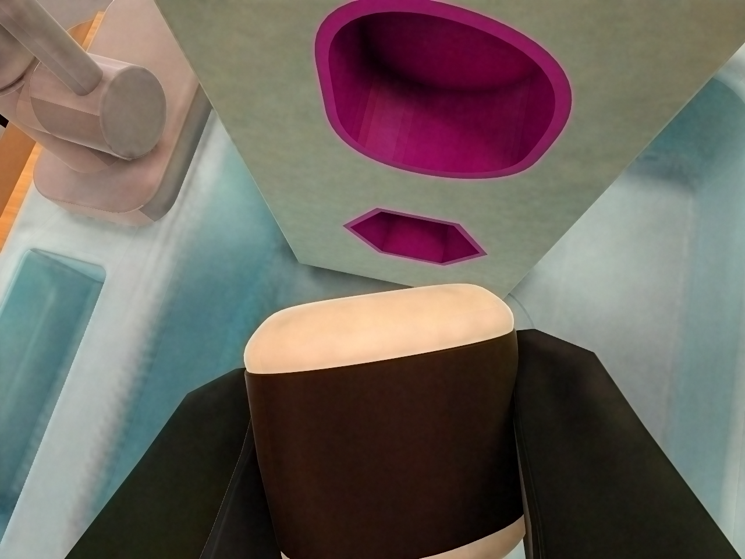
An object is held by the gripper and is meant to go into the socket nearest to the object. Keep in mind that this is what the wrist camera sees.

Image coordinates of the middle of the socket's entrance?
[433, 109]

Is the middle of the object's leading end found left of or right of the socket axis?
left

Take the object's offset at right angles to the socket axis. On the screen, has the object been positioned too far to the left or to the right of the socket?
It has been positioned too far to the left.

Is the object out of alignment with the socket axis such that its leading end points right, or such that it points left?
left

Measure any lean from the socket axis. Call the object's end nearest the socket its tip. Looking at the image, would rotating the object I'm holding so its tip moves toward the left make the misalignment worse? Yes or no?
Yes

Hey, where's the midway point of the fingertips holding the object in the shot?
[400, 413]

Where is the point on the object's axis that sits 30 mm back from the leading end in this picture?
[403, 514]

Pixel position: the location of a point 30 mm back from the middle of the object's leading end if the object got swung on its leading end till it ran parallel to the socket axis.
[318, 526]

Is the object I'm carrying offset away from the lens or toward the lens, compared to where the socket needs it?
It's offset toward the lens.

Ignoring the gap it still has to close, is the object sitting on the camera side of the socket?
Yes

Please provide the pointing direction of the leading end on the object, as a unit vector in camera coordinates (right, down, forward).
[-0.14, -0.99, 0.04]

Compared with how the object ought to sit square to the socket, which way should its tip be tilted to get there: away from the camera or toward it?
Away from the camera

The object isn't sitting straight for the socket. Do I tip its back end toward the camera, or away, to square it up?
Toward

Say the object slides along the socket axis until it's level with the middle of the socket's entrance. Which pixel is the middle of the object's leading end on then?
[424, 63]
